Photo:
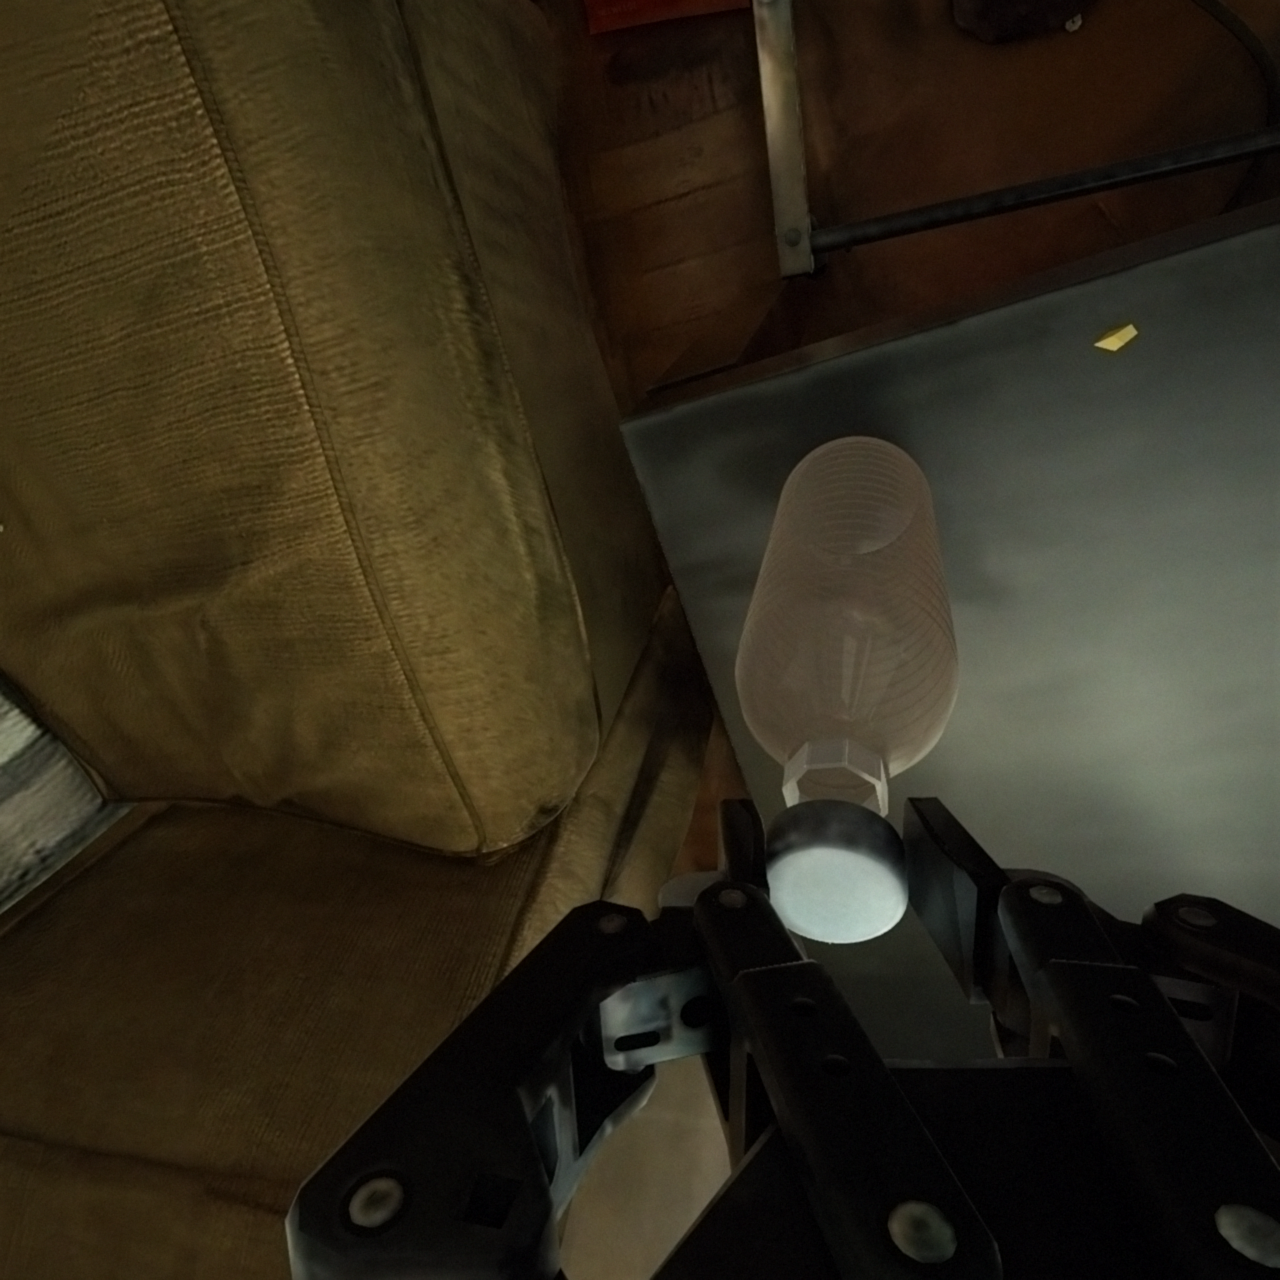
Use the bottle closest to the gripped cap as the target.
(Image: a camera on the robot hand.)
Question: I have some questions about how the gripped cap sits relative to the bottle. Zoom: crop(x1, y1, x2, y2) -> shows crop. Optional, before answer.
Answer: crop(700, 690, 960, 950)
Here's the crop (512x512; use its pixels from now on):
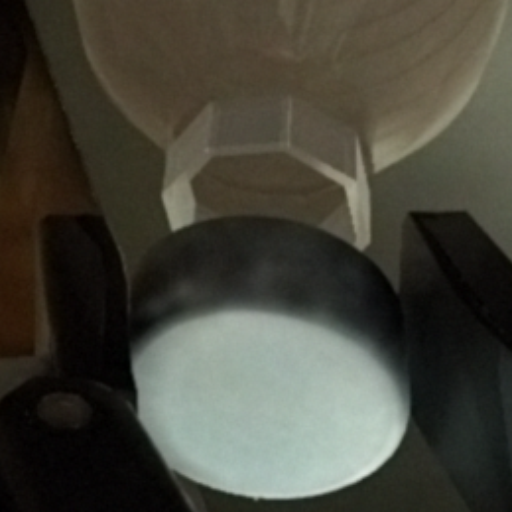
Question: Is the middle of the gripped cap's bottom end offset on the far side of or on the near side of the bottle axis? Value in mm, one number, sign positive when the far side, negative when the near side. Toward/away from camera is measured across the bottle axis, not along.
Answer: -1.9
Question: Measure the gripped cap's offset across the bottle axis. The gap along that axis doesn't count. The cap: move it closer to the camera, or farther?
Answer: Farther
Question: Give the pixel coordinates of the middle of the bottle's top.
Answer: (264, 219)
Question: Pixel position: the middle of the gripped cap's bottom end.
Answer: (259, 315)
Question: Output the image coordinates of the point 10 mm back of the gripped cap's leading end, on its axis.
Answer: (257, 386)
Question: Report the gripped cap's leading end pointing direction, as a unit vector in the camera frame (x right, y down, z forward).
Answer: [0.23, -0.51, 0.83]
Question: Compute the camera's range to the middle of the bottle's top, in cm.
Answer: 19.0 cm
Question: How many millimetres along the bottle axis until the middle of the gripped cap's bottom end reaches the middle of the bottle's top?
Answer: 17.6 mm
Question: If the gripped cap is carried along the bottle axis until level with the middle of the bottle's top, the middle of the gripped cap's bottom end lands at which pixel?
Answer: (264, 207)
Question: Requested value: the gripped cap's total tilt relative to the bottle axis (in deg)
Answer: 1
